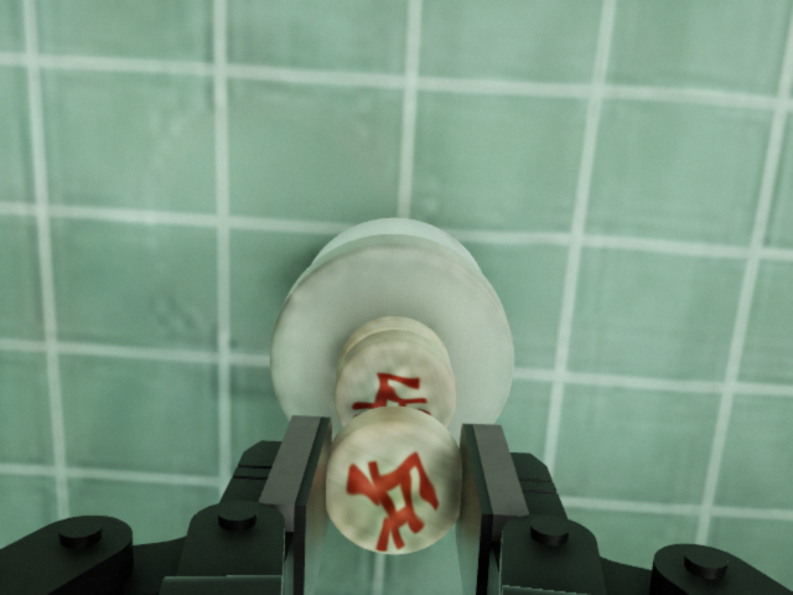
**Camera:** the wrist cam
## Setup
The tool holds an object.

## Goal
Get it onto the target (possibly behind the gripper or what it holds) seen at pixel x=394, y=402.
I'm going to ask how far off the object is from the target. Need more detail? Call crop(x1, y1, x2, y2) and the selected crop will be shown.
crop(280, 300, 550, 570)
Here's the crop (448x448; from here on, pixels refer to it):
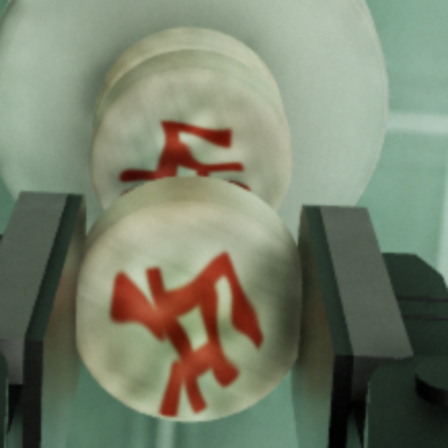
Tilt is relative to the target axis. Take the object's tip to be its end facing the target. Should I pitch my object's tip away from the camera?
No.
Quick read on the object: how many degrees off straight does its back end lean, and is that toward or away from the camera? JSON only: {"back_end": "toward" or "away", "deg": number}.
{"back_end": "toward", "deg": 3.2}
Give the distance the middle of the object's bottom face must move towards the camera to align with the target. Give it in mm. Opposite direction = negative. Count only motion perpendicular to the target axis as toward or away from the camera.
4.5
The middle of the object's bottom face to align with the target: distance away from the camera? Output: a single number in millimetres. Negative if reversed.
-4.5
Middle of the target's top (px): [190, 169]
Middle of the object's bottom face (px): [189, 277]
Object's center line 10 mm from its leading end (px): [188, 319]
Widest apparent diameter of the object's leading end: 226 px
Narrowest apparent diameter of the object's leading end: 208 px
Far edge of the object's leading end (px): [186, 380]
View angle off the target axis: 24.0 deg
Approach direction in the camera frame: [0.01, -0.29, 0.96]
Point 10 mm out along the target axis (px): [188, 204]
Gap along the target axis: 19.1 mm
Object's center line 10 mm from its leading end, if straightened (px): [188, 324]
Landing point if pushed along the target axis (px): [192, 202]
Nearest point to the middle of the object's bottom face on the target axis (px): [187, 240]
